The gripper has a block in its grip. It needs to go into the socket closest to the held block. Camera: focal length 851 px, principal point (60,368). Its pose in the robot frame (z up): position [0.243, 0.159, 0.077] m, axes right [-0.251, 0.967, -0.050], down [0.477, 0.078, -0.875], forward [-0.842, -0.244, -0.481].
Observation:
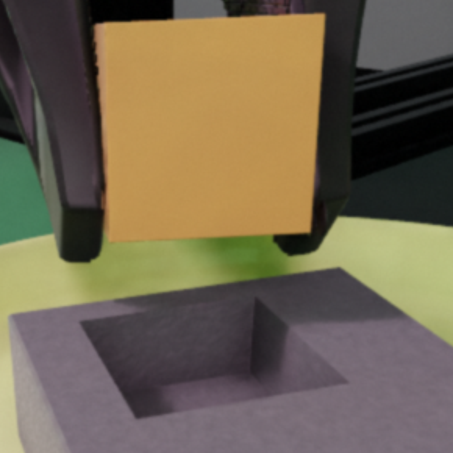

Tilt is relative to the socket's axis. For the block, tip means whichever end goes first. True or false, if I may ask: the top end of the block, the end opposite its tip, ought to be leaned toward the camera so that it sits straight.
True
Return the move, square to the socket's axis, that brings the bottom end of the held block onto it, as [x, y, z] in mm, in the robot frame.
[18.2, 4.3, 0.0]
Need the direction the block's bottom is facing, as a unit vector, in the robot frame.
[0.13, 0.02, -0.99]
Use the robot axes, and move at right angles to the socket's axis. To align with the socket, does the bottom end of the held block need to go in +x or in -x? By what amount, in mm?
+x, 18.2 mm
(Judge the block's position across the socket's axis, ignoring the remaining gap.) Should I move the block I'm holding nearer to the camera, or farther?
I should move it nearer.
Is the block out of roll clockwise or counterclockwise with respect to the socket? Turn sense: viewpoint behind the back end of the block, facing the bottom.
clockwise
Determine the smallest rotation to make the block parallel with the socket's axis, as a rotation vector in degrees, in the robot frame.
[-1, 7, 0]
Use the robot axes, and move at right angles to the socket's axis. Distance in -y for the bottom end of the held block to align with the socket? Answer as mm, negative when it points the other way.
-4.3
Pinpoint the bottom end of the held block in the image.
(191,217)
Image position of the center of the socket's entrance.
(202,349)
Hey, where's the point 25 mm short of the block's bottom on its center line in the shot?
(193,53)
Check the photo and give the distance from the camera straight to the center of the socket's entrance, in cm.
13.0 cm
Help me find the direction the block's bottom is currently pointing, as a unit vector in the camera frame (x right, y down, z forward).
[0.04, 0.93, 0.36]
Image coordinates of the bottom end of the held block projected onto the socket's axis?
(205,260)
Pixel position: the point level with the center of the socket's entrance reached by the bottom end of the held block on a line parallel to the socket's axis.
(189,298)
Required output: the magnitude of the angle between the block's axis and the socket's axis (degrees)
7°
